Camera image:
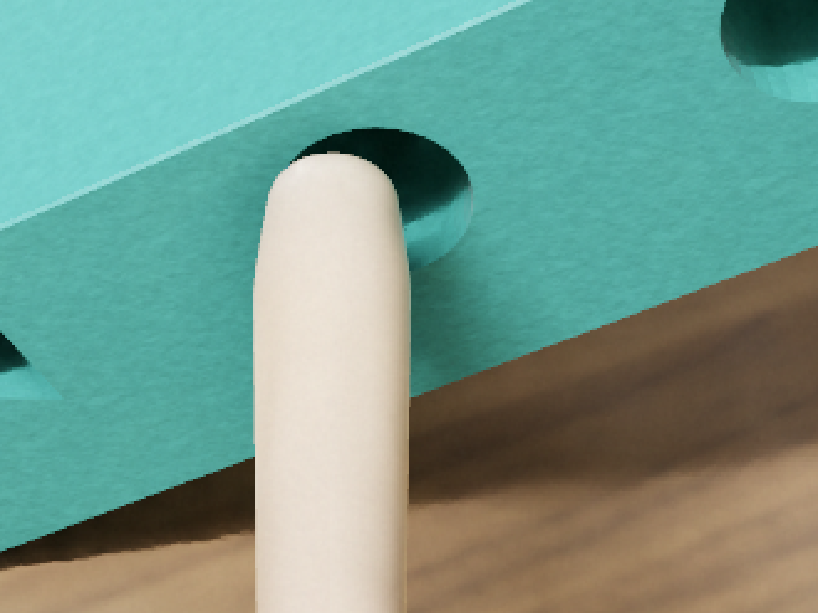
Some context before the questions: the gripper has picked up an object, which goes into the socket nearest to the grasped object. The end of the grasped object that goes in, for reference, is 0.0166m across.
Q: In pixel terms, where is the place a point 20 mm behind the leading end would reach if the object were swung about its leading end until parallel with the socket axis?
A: [333, 307]
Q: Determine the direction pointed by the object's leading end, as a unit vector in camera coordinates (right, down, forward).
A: [-0.01, -0.80, 0.60]
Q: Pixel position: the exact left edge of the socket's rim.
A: [273, 206]
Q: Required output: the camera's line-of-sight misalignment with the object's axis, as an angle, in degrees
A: 53
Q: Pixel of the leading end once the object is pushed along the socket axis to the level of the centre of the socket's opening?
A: [332, 168]
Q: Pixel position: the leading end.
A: [333, 179]
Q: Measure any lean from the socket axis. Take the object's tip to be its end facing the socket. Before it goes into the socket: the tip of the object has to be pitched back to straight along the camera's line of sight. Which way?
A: Away from the lens
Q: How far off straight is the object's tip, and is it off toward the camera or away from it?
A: 12°, toward the camera
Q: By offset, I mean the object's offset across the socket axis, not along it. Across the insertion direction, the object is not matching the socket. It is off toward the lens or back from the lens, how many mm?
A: Toward the lens, 6 mm.
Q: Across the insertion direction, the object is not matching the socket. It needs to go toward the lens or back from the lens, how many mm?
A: Back from the lens, 6 mm.
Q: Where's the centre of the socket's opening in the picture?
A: [374, 204]
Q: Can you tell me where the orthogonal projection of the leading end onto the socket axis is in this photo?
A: [374, 216]
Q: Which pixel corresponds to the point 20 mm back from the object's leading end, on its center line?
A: [332, 333]
